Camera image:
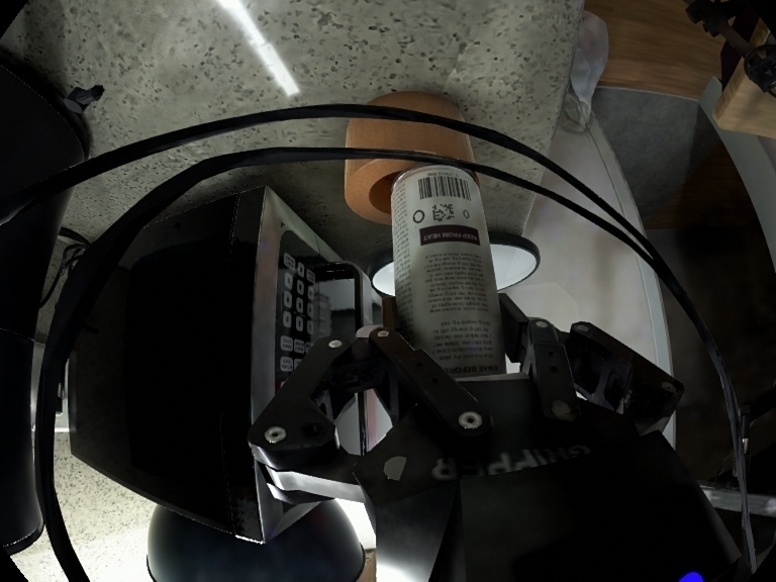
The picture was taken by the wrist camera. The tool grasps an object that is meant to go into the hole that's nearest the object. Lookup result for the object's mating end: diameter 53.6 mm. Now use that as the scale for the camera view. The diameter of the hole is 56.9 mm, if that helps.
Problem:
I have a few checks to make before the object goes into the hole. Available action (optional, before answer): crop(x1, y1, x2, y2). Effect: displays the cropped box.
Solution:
crop(240, 40, 620, 420)
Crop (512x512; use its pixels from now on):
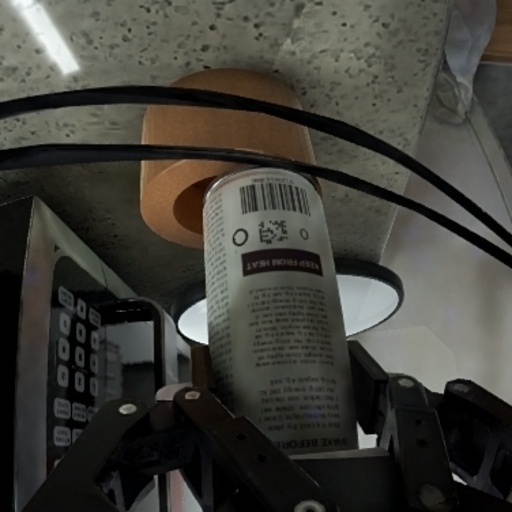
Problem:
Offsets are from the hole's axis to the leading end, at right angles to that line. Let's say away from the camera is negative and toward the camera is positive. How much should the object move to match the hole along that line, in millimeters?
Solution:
-9.8 mm
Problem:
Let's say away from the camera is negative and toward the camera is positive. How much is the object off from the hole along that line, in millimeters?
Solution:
+9.8 mm
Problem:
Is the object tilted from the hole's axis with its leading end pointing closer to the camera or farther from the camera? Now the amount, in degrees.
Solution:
farther, 4 degrees
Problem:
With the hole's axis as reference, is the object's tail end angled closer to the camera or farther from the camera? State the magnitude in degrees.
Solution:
closer, 4 degrees
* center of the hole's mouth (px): [232, 209]
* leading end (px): [261, 199]
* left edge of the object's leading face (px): [204, 204]
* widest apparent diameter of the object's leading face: 114 px
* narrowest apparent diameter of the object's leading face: 70 px
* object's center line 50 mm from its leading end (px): [272, 297]
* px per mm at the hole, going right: 2.1
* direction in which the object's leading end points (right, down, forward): [-0.03, -0.94, 0.33]
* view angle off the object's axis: 53 degrees
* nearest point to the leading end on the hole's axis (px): [232, 213]
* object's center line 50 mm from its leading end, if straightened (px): [273, 300]
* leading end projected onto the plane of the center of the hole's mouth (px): [260, 194]
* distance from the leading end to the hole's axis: 17.1 mm
